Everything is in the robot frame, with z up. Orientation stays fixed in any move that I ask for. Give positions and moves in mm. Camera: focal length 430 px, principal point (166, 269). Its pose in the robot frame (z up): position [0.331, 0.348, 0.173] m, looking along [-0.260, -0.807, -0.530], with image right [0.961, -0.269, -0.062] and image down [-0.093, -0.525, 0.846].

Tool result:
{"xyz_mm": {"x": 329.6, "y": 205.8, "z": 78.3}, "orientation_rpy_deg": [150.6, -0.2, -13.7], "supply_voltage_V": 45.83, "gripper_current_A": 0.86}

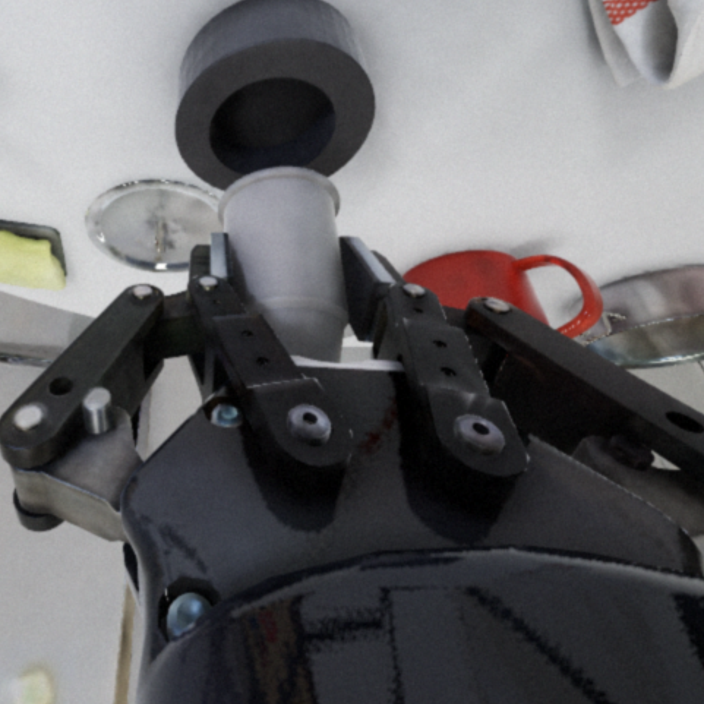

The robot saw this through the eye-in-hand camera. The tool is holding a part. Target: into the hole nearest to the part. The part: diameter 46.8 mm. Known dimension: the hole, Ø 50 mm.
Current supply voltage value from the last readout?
45.83 V
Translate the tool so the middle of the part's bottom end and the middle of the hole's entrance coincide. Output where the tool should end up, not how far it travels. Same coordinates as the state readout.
{"x": 330.0, "y": 218.8, "z": 50.5}
